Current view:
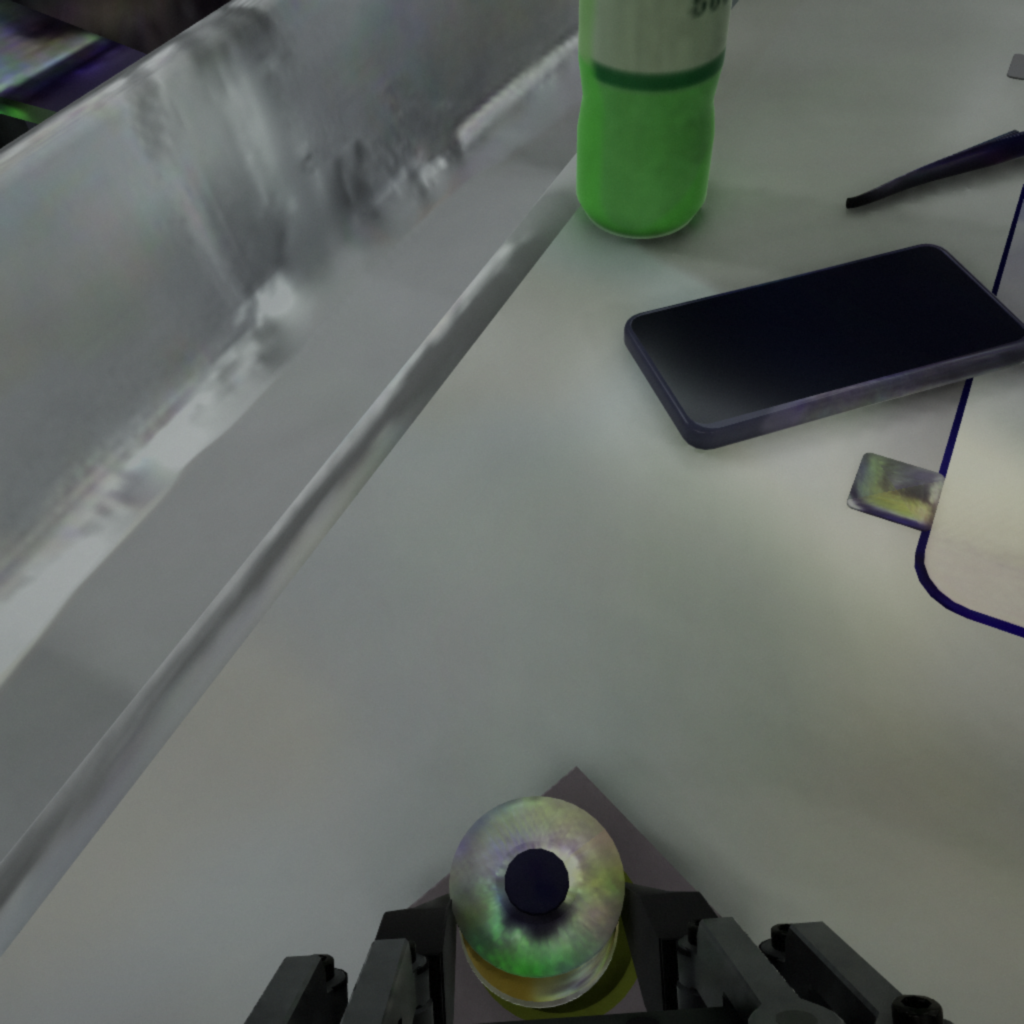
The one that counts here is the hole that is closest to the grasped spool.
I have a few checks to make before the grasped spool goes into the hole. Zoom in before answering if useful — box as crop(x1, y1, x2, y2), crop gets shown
crop(360, 724, 660, 1024)
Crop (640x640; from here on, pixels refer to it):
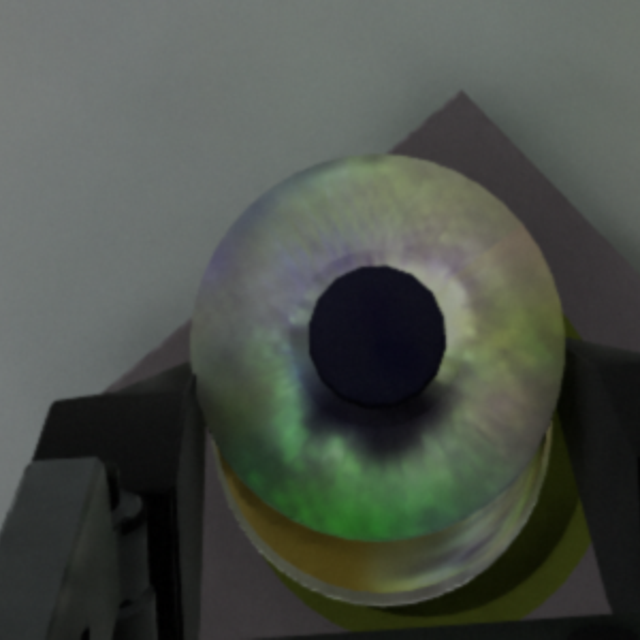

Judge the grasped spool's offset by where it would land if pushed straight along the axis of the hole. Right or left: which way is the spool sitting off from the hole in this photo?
left

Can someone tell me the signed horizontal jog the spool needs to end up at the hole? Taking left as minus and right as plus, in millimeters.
+4.6 mm

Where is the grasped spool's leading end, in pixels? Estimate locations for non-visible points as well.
x=381, y=419

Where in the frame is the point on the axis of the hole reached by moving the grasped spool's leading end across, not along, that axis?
x=419, y=344

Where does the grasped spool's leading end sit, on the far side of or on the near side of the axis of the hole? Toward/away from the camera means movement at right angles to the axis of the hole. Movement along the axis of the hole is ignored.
Near side

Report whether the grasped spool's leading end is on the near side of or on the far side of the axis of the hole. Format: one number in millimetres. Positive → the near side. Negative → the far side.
8.1

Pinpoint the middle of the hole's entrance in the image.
x=420, y=433

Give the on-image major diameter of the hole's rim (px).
349

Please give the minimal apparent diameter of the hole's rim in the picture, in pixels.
331

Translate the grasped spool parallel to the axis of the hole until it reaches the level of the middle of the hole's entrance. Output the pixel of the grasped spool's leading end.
x=385, y=503

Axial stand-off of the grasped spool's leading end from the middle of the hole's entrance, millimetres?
33.4 mm

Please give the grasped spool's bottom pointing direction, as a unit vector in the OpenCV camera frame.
[0.04, 0.63, 0.77]

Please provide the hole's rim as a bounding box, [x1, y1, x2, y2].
[254, 268, 587, 617]

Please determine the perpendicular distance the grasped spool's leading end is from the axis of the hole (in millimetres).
9.3
